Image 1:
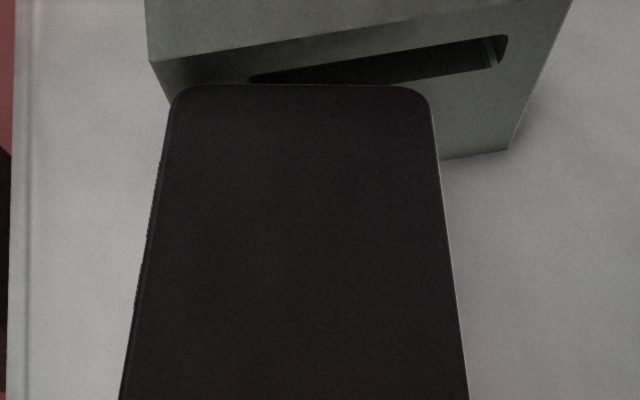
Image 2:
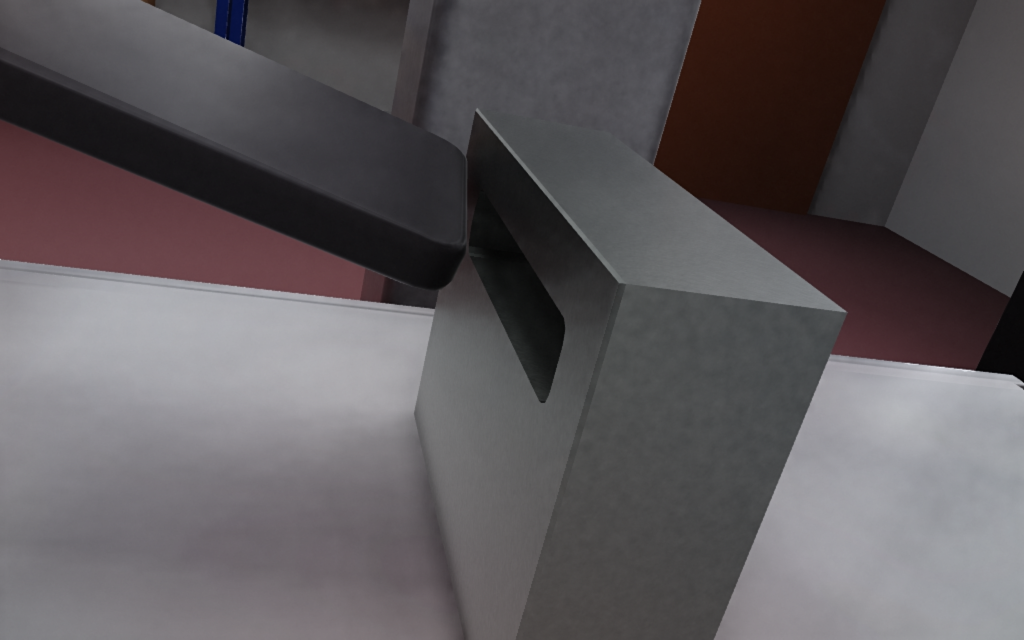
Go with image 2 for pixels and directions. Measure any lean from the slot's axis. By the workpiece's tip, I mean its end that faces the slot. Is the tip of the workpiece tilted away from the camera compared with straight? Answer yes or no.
no
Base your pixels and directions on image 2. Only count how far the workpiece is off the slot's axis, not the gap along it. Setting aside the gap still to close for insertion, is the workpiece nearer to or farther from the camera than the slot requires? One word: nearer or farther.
farther
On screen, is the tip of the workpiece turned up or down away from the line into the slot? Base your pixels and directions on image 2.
down
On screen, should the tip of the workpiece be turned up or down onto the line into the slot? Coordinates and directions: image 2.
up
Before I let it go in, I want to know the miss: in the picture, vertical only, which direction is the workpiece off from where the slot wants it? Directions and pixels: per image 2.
Up
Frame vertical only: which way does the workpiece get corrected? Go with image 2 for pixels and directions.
Toward the bottom
